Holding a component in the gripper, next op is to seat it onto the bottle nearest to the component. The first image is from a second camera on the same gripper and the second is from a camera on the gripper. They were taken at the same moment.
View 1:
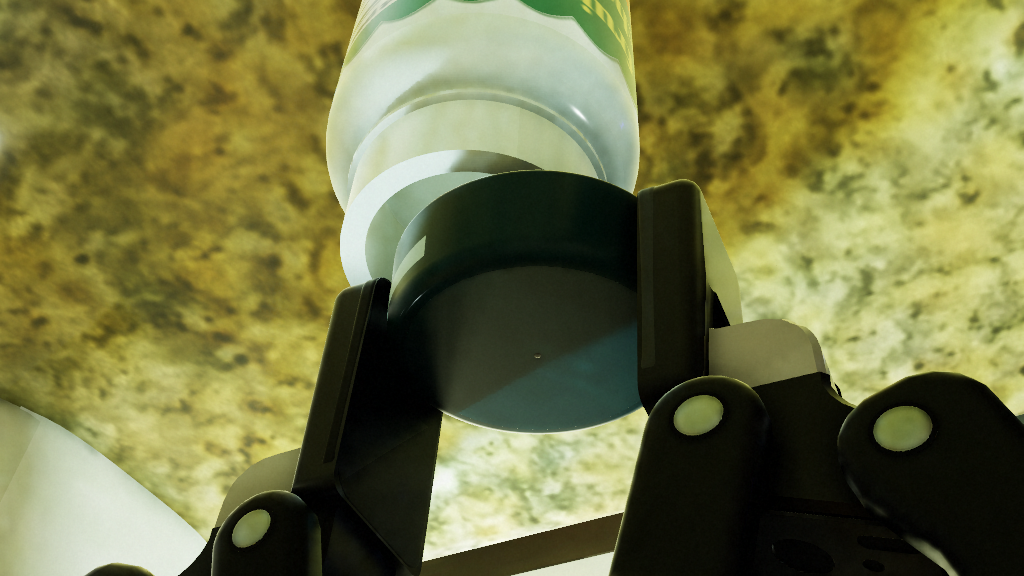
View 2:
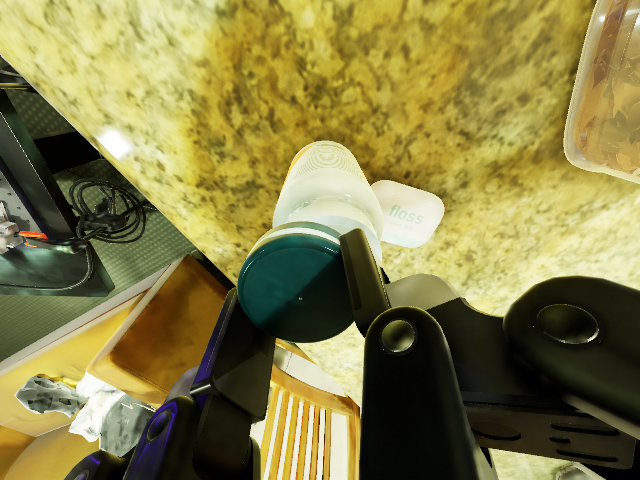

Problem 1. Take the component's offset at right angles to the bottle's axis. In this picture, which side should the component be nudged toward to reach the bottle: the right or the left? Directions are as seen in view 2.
It should be nudged toward the right.

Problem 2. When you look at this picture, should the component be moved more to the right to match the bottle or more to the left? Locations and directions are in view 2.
right

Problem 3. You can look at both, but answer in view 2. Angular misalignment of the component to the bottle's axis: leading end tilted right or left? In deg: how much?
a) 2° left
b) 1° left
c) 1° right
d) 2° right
d

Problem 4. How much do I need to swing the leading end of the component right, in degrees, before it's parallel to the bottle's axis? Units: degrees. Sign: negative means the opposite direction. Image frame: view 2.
-2

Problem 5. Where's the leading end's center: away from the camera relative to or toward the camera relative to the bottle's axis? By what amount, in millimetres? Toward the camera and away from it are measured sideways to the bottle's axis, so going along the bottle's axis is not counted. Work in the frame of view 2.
away, 2.1 mm

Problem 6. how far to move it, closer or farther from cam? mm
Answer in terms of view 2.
closer, 2.1 mm

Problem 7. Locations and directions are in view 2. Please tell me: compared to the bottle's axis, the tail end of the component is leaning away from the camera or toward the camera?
toward

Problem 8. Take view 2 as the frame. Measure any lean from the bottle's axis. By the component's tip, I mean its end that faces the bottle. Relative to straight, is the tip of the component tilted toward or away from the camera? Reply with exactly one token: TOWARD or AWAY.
AWAY
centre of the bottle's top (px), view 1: (471,259)
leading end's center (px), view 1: (537,273)
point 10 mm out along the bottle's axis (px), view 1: (467,306)
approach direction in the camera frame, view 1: [0.03, -0.66, 0.75]
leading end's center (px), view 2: (304,273)
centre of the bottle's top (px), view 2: (330,262)
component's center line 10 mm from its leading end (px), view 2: (301,289)
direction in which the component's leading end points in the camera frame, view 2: [0.03, -0.42, 0.91]
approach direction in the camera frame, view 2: [0.00, -0.53, 0.85]
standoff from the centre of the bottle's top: 4.0 mm
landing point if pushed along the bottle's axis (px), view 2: (305,266)
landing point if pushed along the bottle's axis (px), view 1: (538,255)

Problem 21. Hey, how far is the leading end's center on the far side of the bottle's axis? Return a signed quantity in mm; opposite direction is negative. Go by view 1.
-1.5
